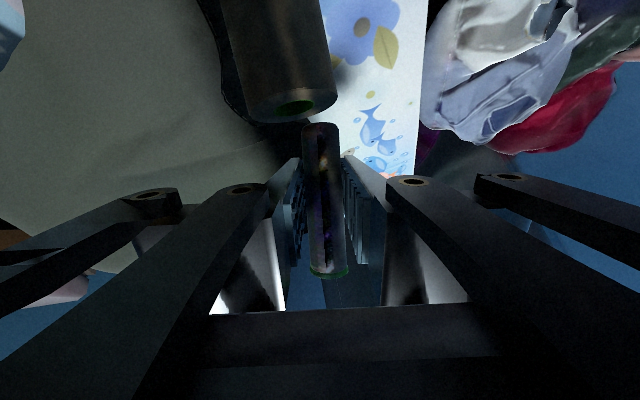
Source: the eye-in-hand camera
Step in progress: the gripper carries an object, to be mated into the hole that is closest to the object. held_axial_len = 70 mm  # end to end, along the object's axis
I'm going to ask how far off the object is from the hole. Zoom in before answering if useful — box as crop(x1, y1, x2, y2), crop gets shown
crop(200, 60, 470, 330)
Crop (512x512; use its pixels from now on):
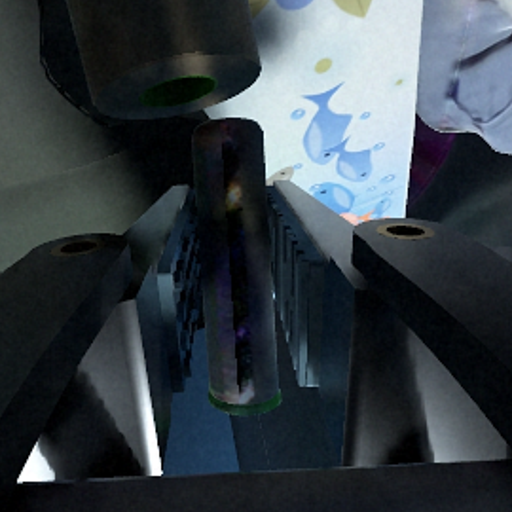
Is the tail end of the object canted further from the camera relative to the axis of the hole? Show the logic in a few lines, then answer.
If it were straight, the object would be seen about 79° from end-on
It's seen about 75° from end-on
Its tail end leans 79 - 75 = 4° nearer to the camera, so its leading end points further from the camera
Answer: No
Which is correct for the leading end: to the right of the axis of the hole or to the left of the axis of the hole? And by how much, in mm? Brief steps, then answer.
Leading end at (226, 128), hole at (179, 92)
Gap along the axis ≈ 12.2 mm
Pushed straight in, it lands at (215, 77)
Its miss has a component of 39.0 px to the right
Scale that way ≈ 4.0 px/mm
Offset = 39.0 / 4.0 = 9.8 mm
Answer: 9.8 mm right
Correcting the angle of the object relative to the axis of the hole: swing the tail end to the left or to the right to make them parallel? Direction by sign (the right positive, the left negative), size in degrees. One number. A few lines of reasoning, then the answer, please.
Leading end at (226, 128)
50 mm back along its center line: (237, 326)
If it were straight, that would be at (268, 319)
The difference has a component of 32.1 px to the left
At about 3.83 px/mm, that's 32.1 / 3.83 = 8.4 mm
Its tail end leans asin(8.4 / 50) = 10° that way, so its leading end points to the right
Answer: 10
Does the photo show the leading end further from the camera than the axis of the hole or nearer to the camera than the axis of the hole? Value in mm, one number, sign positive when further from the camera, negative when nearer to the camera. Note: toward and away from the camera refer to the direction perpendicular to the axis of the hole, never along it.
-5.0
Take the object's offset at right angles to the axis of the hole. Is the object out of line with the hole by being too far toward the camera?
Yes
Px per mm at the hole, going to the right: 3.9
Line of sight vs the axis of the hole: 73°
